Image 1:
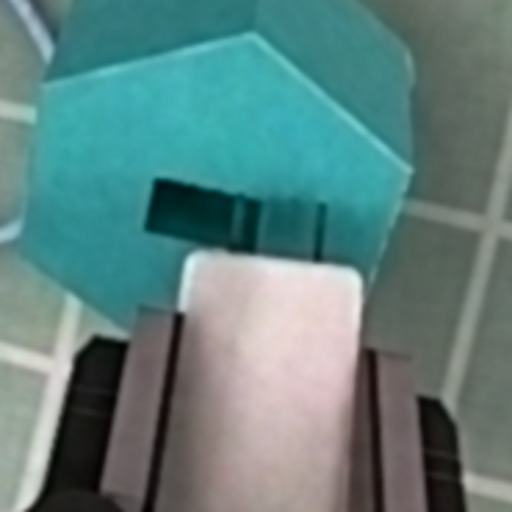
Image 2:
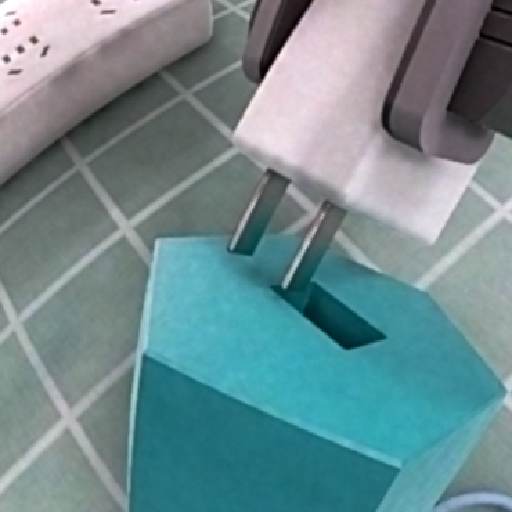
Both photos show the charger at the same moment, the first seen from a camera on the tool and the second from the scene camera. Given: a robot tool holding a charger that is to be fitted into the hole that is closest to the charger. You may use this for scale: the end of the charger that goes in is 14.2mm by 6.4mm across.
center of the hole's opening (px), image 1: (206, 216)
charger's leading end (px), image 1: (280, 209)
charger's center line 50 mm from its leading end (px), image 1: (247, 497)
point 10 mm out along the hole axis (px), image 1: (200, 255)
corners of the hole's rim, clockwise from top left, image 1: (154, 175), (272, 202), (256, 256), (142, 231)
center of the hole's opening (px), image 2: (327, 312)
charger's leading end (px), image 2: (264, 271)
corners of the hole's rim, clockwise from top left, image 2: (267, 286), (313, 280), (389, 338), (346, 351)
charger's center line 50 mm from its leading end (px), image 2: (412, 12)
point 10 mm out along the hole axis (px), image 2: (348, 258)
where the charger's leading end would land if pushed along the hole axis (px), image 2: (260, 282)
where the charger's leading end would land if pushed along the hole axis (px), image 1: (281, 201)
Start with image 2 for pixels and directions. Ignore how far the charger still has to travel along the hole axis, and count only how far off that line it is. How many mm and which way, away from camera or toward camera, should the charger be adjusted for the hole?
2 mm toward the camera.
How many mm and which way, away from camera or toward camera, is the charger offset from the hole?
2 mm away from the camera.
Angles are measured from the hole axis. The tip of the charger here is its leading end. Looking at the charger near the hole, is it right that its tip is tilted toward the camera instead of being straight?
Yes
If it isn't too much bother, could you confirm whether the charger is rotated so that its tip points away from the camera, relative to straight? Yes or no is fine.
No
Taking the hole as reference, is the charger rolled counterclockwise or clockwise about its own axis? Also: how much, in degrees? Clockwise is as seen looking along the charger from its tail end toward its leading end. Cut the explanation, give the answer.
counterclockwise, 8 degrees
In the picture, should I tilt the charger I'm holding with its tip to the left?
No
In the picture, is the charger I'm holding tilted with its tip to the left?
Yes
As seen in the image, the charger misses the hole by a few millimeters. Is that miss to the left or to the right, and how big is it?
To the left, 12 mm
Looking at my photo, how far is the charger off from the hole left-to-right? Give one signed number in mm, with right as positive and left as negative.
-12 mm
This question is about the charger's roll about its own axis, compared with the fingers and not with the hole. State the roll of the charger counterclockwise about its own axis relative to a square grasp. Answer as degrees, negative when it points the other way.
7
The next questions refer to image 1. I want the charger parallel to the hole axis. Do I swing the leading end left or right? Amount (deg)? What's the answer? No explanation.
left, 1 degree
